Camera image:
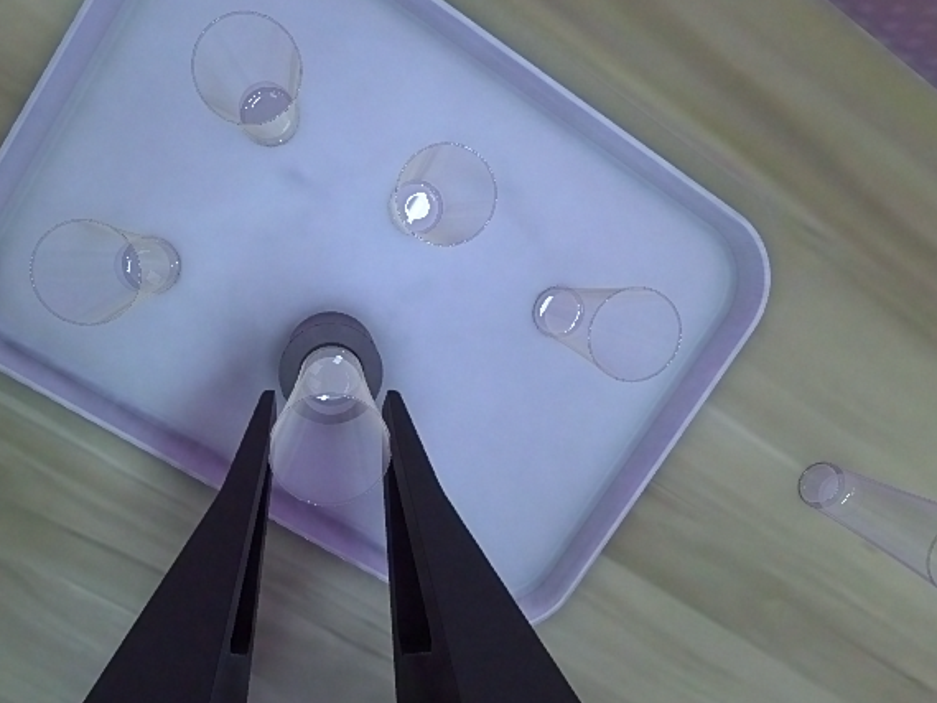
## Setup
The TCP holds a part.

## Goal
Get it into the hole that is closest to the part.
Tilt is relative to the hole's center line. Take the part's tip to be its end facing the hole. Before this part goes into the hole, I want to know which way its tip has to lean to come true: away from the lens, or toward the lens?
Away from the lens
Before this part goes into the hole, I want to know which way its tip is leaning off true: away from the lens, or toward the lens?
Toward the lens
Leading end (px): [331, 374]
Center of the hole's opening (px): [331, 374]
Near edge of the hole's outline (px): [330, 342]
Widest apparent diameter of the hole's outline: 66 px
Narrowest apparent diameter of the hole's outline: 63 px
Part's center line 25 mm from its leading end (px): [330, 402]
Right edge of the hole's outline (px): [363, 373]
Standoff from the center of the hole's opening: 1.4 mm
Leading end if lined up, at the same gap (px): [331, 375]
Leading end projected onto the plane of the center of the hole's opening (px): [331, 373]
